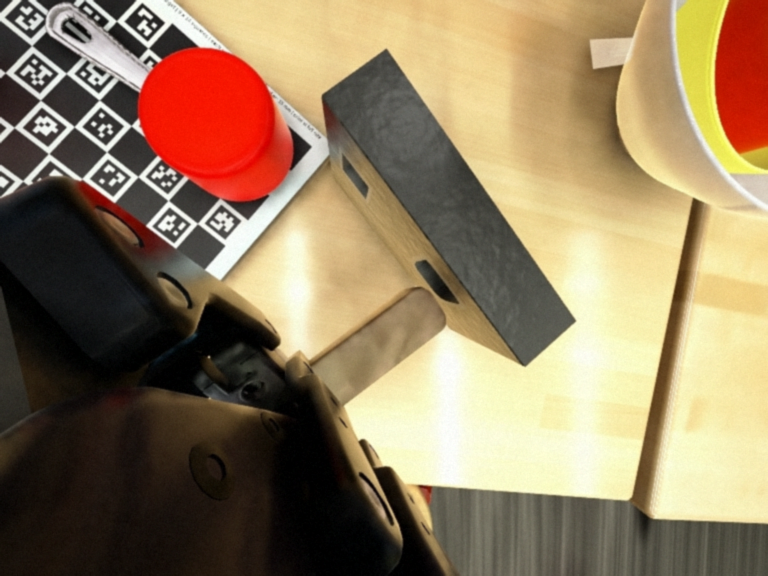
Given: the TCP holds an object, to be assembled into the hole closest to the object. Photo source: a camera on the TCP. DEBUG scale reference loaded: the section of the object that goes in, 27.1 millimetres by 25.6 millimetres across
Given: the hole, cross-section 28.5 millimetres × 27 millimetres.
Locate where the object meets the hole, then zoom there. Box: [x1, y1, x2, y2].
[300, 230, 490, 420]
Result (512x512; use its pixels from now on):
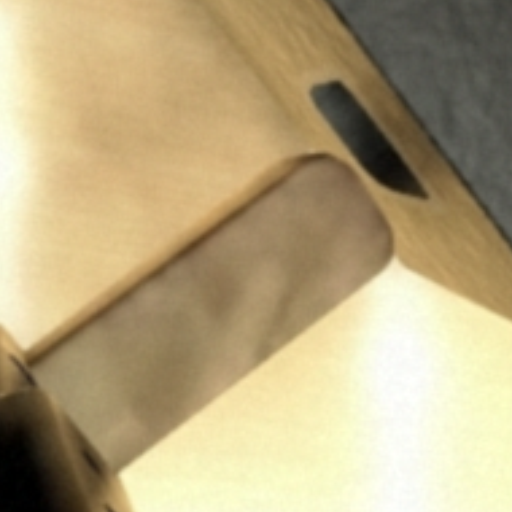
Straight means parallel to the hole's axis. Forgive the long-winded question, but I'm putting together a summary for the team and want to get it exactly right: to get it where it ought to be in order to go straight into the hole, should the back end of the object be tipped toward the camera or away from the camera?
Away
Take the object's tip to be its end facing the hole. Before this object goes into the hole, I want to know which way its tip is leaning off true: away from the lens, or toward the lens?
Away from the lens
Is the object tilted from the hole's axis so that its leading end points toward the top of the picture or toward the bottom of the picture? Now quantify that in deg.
down, 1°
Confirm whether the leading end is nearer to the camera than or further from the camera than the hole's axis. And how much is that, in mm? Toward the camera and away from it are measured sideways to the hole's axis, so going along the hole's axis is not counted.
further, 6 mm
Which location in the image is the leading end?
(341, 194)
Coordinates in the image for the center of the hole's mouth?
(361, 139)
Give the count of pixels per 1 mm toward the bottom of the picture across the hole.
5.3
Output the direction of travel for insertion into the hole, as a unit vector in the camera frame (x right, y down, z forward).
[0.77, -0.63, 0.08]
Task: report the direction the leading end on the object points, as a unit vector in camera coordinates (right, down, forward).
[0.76, -0.57, 0.31]
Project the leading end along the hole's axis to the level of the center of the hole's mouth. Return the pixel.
(375, 166)
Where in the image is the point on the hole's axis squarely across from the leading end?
(326, 168)
